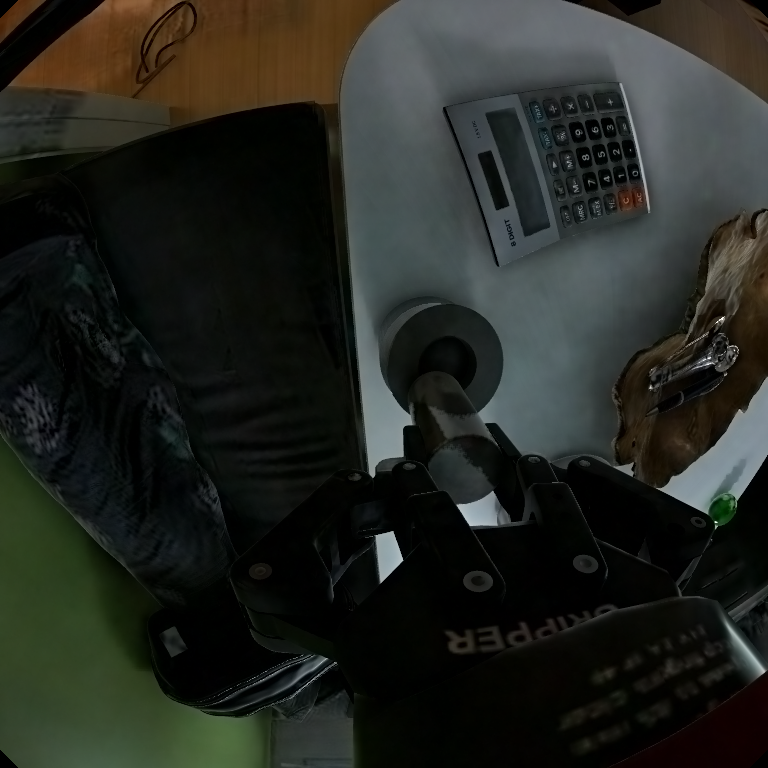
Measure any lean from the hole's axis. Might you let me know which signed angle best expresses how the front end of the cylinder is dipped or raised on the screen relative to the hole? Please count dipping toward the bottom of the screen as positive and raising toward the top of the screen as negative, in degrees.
-5°

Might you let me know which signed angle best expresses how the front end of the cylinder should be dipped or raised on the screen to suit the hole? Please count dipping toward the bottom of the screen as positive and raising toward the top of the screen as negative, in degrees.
+5°

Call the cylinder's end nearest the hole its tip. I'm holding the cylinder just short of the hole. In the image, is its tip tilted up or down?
Up

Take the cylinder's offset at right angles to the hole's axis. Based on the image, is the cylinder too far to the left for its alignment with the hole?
Yes

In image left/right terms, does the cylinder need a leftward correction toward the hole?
No

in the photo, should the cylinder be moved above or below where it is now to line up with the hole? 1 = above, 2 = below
1

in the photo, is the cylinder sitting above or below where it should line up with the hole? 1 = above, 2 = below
2

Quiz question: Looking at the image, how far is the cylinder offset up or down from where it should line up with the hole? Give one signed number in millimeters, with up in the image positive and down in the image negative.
-17.0 mm

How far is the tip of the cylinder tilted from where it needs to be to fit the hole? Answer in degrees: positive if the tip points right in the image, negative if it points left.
+7°

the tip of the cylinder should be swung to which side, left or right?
left

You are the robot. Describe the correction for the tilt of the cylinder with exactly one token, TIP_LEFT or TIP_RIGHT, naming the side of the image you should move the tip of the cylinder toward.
TIP_LEFT
